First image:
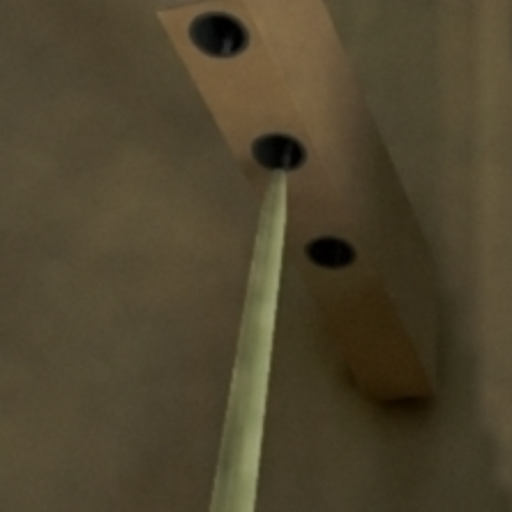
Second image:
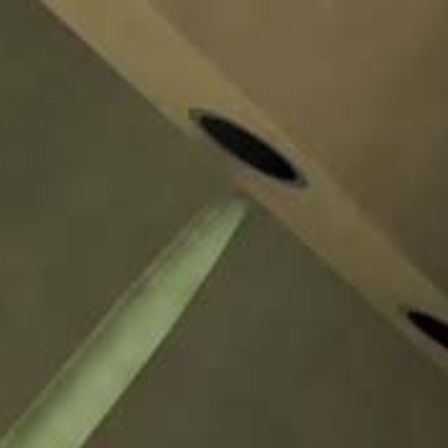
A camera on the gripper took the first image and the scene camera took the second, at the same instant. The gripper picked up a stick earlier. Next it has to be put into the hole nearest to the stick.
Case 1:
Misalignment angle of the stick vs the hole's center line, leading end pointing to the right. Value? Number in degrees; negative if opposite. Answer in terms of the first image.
-1
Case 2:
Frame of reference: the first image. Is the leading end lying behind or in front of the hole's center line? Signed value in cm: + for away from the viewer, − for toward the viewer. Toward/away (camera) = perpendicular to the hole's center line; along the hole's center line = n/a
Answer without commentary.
0.25
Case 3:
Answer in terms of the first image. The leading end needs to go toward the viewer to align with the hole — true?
Yes
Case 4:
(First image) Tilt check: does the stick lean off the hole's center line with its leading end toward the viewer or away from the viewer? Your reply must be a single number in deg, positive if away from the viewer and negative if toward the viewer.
18
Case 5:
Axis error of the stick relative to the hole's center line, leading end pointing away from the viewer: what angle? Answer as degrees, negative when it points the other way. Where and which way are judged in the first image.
18
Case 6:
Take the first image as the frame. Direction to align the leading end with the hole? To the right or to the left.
Left
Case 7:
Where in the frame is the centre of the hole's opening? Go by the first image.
(279, 152)
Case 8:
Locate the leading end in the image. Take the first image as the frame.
(279, 172)
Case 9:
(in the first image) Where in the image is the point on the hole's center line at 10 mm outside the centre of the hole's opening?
(273, 186)
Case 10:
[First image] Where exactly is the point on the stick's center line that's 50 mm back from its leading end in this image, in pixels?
(258, 319)
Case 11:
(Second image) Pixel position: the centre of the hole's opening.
(248, 148)
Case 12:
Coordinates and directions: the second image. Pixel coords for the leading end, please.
(240, 193)
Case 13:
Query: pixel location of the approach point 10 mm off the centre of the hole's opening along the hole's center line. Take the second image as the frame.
(191, 239)
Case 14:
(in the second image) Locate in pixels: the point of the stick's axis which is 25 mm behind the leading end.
(82, 390)
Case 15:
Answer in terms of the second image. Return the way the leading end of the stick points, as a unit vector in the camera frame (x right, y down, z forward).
[0.55, -0.66, 0.51]
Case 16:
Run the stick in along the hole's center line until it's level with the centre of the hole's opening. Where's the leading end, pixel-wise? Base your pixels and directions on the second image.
(260, 162)
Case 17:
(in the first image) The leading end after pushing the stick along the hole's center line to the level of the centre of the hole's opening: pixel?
(281, 160)
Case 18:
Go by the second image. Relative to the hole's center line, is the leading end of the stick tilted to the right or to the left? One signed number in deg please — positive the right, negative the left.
6
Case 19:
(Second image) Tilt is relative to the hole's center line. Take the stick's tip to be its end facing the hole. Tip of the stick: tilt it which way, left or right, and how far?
6° to the left
